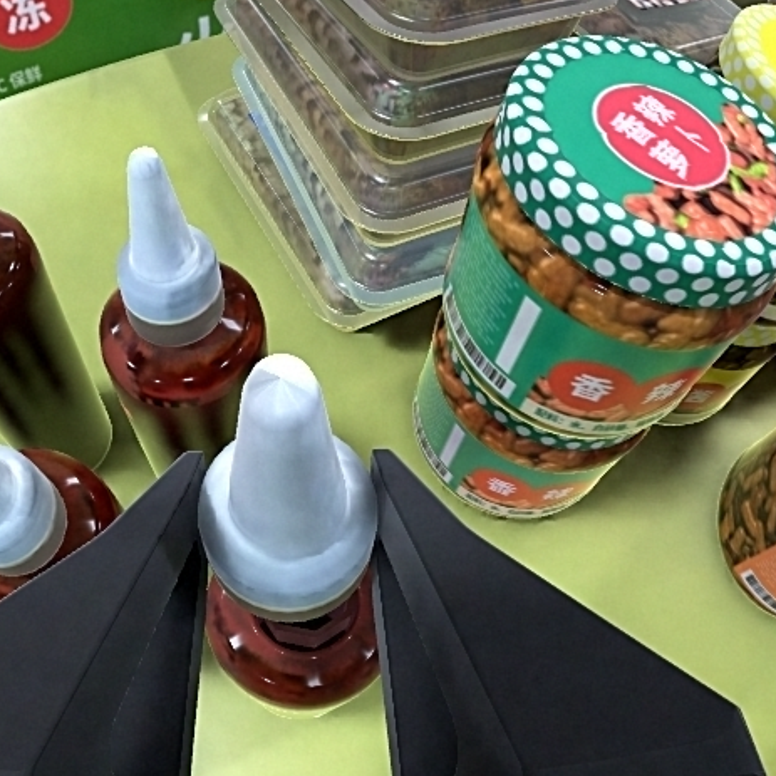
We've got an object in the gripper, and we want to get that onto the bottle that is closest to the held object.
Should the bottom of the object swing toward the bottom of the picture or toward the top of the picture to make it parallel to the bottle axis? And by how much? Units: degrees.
0°
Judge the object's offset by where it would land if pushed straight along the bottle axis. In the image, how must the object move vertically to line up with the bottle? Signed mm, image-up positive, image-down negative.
-1.4 mm
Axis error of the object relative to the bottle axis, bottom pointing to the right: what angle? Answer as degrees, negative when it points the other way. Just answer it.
0
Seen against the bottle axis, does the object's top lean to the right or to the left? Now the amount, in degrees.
0°
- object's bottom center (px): (289, 543)
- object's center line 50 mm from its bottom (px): (285, 418)
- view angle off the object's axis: 16°
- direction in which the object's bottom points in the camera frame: [0.00, 0.49, 0.87]
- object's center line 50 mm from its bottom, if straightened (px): (285, 421)
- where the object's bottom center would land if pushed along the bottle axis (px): (290, 578)
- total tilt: 0°
